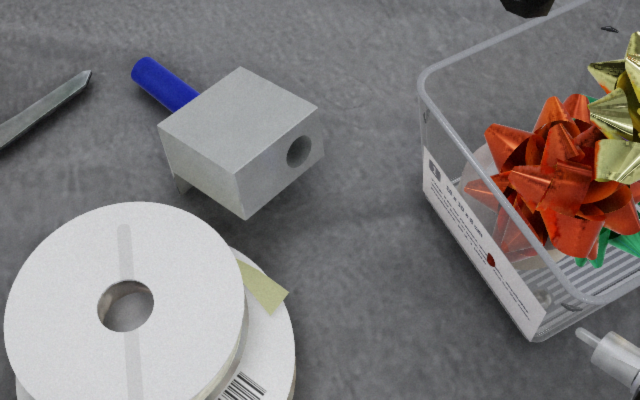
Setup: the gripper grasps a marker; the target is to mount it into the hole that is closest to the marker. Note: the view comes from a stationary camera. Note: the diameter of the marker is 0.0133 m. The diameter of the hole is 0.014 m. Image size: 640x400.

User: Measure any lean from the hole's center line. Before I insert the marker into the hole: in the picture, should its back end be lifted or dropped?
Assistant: Lifted
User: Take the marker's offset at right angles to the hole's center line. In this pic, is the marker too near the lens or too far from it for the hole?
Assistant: Too near
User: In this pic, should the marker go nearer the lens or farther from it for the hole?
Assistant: Farther
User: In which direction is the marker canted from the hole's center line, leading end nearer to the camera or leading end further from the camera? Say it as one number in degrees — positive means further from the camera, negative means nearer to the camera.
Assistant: 4
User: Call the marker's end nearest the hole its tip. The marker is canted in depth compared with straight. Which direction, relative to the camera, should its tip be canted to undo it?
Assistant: Toward the camera
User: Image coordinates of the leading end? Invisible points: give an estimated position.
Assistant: [576, 329]
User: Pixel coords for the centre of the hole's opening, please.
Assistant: [299, 151]
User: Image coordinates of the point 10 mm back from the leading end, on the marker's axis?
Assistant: [605, 349]
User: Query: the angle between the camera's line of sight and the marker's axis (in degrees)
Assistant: 76
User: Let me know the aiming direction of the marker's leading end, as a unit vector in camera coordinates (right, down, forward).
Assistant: [-0.67, -0.47, 0.57]
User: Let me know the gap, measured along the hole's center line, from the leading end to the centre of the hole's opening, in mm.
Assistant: 122.6
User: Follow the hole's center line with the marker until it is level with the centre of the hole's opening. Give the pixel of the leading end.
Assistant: [289, 159]
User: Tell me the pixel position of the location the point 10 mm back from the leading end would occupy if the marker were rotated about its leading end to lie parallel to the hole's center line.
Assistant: [606, 347]
